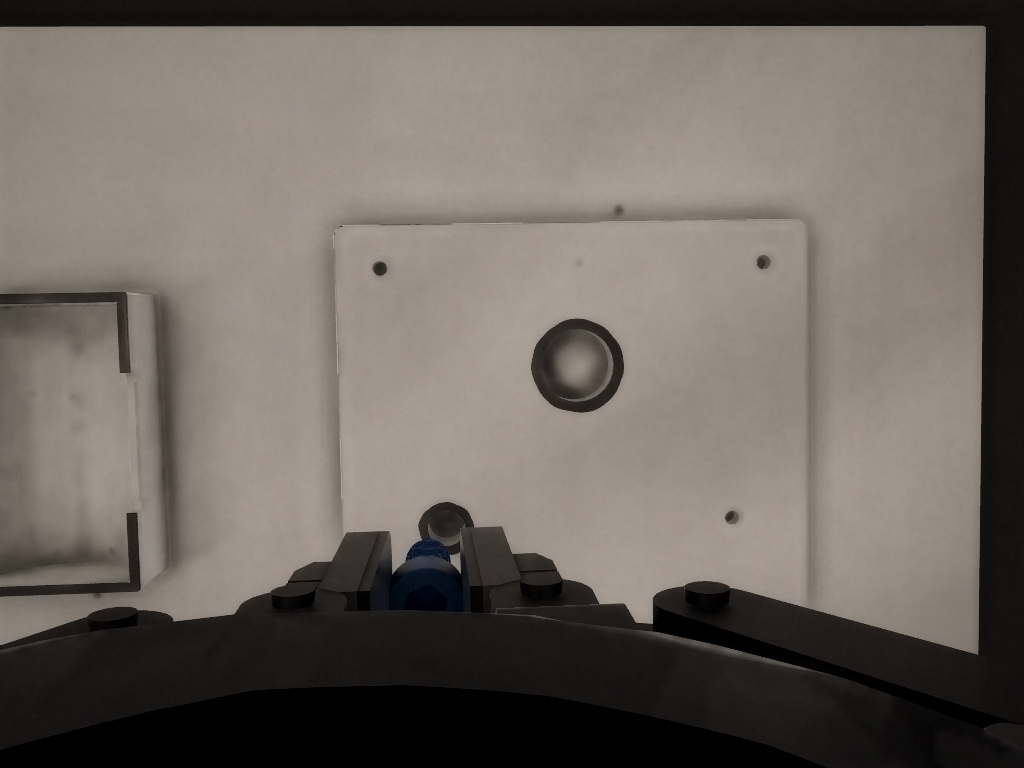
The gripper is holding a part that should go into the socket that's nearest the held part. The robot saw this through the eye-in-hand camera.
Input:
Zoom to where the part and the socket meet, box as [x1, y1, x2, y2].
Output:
[300, 440, 530, 670]
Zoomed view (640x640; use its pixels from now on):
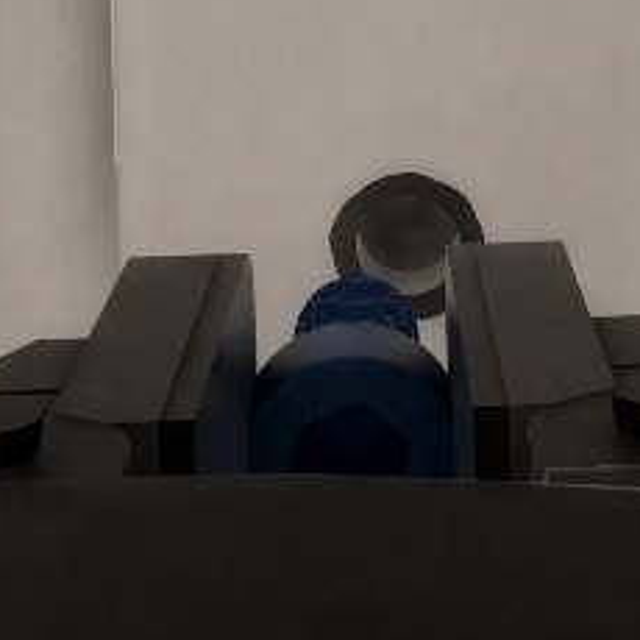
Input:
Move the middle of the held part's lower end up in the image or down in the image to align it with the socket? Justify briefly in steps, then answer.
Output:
Leading end at (357, 336), socket at (407, 246)
Gap along the axis ≈ 50.7 mm
Pushed straight in, it lands at (371, 187)
Its miss has a component of 59.8 px up in the image
Scale that way ≈ 11.67 px/mm
Offset = 59.8 / 11.67 = 5.1 mm
=> down
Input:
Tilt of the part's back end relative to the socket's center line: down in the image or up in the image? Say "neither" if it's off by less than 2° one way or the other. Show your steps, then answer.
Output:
Leading end at (357, 336)
20 mm back along its center line: (353, 424)
If it were straight, that would be at (349, 421)
The difference has a component of 3.0 px down in the image
At about 16.93 px/mm, that's 3.0 / 16.93 = 0.2 mm
Its back end leans asin(0.2 / 20) = 1° that way, so its leading end points up in the image
=> neither
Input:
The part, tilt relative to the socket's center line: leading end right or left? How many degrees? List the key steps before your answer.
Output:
Leading end at (357, 336)
20 mm back along its center line: (353, 424)
If it were straight, that would be at (349, 421)
The difference has a component of 4.8 px right
At about 17.27 px/mm, that's 4.8 / 17.27 = 0.3 mm
Its back end leans asin(0.3 / 20) = 1° that way, so its leading end points left
=> 1° left
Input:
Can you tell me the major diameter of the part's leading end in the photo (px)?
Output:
126
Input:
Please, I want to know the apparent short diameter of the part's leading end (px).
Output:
120
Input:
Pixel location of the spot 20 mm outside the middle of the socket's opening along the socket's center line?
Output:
(406, 302)
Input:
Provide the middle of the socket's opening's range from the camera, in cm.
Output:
22.8 cm
